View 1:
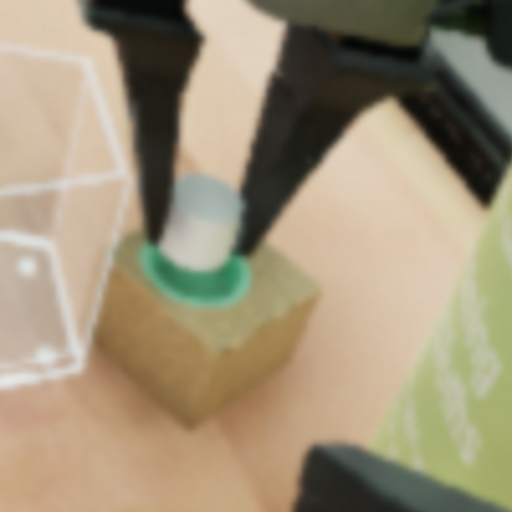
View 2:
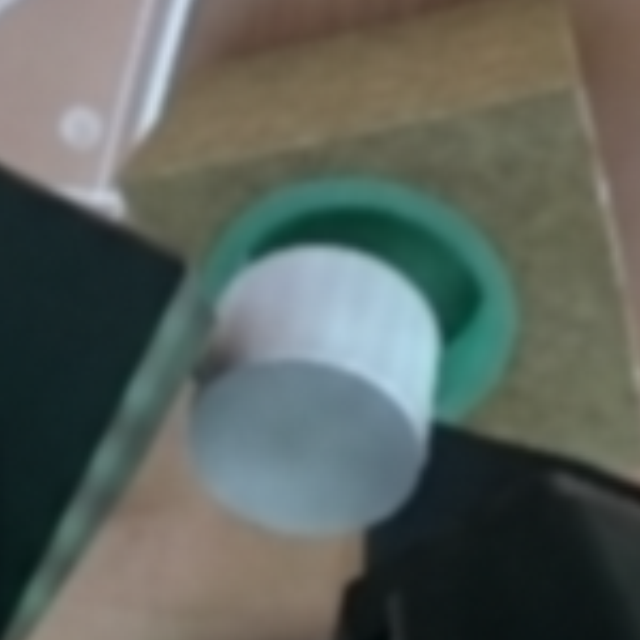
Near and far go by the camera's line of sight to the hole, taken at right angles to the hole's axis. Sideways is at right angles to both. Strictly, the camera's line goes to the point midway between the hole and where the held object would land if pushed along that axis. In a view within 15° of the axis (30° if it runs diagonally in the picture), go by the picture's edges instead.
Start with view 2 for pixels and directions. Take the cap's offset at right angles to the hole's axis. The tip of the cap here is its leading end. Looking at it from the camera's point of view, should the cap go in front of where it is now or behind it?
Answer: behind

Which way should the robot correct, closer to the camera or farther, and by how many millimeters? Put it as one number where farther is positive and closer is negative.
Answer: +1.7 mm

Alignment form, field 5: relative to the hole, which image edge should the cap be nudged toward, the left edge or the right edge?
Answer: Right edge

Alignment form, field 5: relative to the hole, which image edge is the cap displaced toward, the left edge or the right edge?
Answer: Left edge
